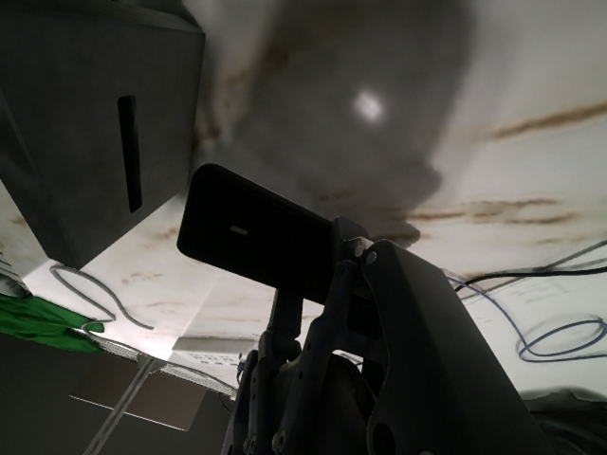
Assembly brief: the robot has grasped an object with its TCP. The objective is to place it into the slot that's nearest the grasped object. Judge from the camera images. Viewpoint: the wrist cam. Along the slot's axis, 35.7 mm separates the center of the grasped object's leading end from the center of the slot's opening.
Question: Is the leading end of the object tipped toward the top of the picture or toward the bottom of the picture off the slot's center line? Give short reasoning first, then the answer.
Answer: Leading end at (185, 211)
50 mm back along its center line: (265, 244)
If it were straight, that would be at (264, 249)
The difference has a component of 4.5 px toward the top of the picture
At about 1.6 px/mm, that's 4.5 / 1.6 = 2.8 mm
Its back end leans asin(2.8 / 50) = 3° that way, so its leading end points toward the bottom of the picture
=> down

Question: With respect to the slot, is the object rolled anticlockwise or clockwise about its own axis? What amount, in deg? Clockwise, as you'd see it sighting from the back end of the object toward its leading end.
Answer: clockwise, 3 deg

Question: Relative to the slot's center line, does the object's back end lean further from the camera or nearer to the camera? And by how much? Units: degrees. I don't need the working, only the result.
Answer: further, 7 deg
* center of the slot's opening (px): (132, 164)
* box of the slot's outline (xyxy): [116, 94, 142, 214]
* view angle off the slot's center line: 59 deg
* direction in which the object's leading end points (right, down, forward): [-0.87, -0.41, -0.29]
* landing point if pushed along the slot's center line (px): (122, 180)
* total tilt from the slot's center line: 7 deg
